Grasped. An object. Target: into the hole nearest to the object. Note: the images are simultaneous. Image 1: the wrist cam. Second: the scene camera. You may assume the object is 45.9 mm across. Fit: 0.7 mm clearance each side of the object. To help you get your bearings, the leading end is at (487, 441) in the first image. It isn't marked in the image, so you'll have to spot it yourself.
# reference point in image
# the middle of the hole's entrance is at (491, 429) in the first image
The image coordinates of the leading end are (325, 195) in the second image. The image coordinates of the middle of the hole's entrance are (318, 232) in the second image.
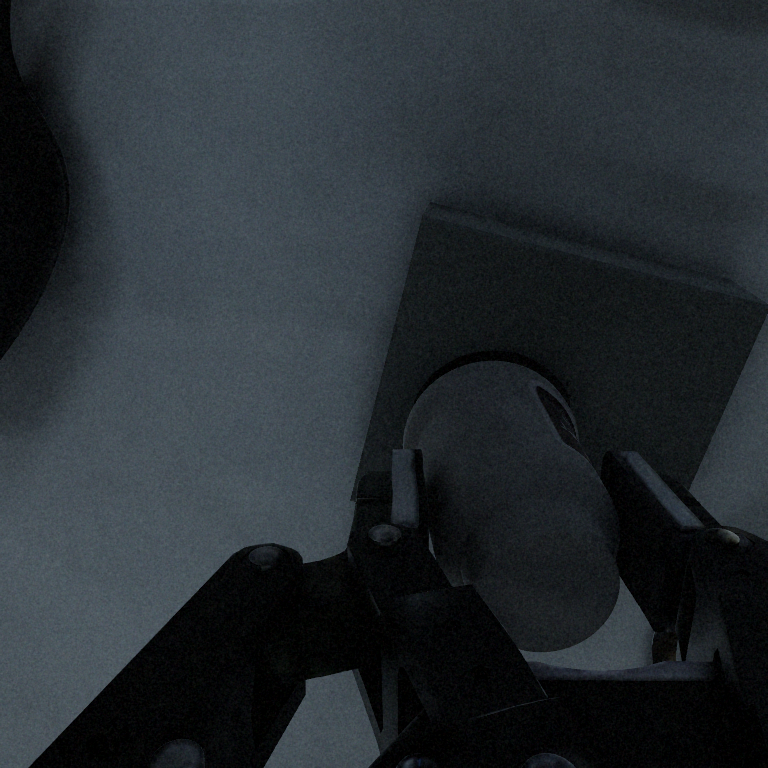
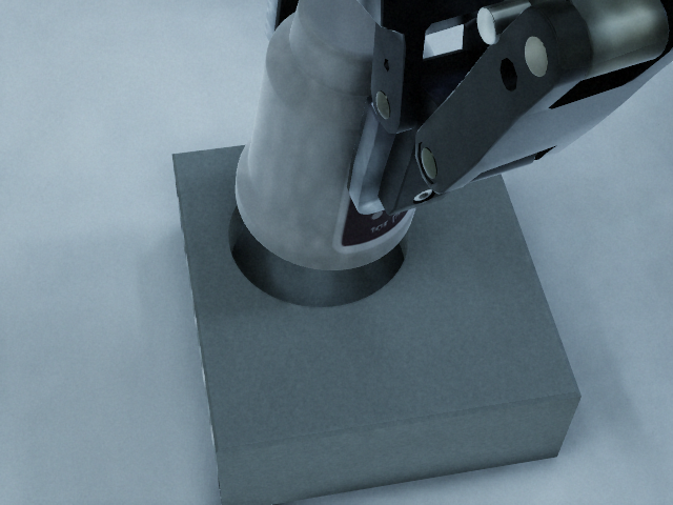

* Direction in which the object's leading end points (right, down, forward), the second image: [-0.12, 0.51, 0.85]
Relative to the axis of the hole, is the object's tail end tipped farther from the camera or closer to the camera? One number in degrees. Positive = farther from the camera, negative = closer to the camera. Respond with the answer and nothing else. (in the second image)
-5
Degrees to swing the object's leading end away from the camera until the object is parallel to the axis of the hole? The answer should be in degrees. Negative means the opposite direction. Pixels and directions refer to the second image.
-5
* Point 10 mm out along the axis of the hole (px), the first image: (491, 444)
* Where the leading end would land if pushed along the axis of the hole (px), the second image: (324, 226)
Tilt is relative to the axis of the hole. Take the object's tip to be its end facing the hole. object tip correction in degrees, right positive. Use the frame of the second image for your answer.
5
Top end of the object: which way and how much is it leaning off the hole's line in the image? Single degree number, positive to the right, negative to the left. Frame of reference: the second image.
5°
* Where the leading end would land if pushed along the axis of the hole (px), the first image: (487, 422)
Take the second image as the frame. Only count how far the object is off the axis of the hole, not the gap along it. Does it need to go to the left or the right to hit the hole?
left
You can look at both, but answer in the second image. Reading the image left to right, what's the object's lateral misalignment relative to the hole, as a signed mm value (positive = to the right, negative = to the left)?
+1 mm
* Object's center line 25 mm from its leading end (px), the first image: (501, 481)
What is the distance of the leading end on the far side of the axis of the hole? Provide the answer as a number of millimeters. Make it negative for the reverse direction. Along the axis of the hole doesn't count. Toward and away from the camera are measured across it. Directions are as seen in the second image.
2
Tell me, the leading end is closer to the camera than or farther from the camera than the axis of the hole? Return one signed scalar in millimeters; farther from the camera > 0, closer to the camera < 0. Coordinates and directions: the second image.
2
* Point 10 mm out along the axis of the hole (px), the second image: (319, 209)
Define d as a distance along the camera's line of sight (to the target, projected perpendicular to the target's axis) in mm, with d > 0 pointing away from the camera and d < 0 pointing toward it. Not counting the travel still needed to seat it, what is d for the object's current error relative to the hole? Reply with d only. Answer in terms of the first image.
-2
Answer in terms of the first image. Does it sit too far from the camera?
No.
